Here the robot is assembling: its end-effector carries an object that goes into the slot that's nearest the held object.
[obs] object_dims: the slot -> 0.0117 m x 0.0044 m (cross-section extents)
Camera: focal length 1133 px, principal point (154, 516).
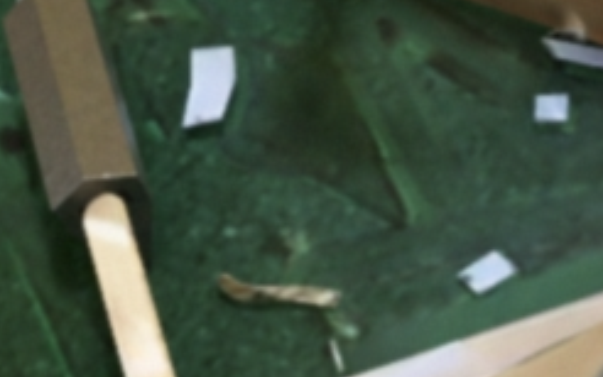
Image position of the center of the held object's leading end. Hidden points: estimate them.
(99, 200)
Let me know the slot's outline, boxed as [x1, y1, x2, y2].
[73, 189, 132, 222]
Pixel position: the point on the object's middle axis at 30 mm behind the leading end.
(134, 329)
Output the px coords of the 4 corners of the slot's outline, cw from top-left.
(73, 211), (125, 189), (132, 200), (81, 222)
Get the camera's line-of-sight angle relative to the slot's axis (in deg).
56.1 degrees
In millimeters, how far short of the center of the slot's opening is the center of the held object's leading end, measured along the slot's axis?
2.2 mm
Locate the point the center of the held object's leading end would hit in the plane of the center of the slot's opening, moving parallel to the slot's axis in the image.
(97, 190)
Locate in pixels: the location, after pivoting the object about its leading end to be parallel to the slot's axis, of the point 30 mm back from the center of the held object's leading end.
(135, 330)
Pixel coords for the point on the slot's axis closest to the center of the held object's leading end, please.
(105, 215)
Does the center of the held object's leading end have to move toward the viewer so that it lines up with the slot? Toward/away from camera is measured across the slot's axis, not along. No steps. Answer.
no
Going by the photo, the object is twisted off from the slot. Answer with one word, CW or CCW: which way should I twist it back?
CW
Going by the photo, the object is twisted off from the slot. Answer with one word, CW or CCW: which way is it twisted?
CCW
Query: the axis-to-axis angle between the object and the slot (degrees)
0.8 degrees
